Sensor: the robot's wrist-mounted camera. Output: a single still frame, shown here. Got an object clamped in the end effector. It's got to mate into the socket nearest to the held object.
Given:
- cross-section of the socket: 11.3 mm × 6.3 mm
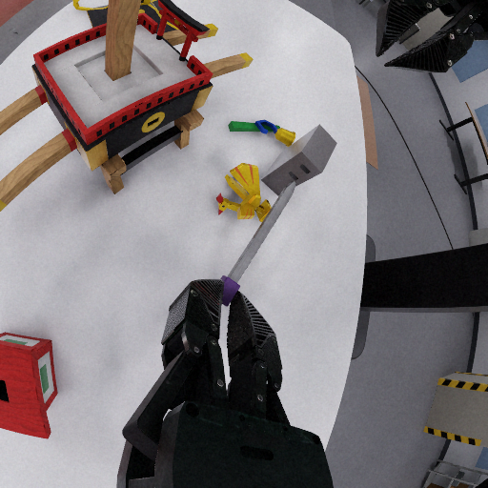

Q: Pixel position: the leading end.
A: [293, 182]
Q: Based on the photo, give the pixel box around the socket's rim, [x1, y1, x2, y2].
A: [287, 171, 298, 180]
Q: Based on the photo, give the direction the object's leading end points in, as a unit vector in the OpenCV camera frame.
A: [0.53, -0.82, 0.23]
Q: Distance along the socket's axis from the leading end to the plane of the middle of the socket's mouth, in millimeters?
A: 8 mm
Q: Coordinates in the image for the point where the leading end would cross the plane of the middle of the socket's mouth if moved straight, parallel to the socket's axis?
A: [297, 177]
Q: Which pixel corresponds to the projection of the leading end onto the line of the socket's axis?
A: [289, 181]
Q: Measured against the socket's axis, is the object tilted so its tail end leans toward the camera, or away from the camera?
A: away
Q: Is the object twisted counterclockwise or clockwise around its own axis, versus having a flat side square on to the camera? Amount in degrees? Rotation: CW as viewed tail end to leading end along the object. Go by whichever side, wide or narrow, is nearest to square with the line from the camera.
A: Hard to tell from this view: probably between 46° clockwise and 8° clockwise. A closer look or another angle would help.
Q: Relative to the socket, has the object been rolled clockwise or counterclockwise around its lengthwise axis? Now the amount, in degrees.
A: Hard to tell from this view: probably between 35° clockwise and 3° counterclockwise. I'd look again from closer, or from another side.
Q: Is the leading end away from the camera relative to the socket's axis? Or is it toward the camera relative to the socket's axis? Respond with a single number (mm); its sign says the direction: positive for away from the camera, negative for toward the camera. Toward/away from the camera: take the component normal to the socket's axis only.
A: -2
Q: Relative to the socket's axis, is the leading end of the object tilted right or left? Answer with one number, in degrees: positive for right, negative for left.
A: 0
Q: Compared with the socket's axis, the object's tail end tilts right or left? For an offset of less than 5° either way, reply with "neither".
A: neither
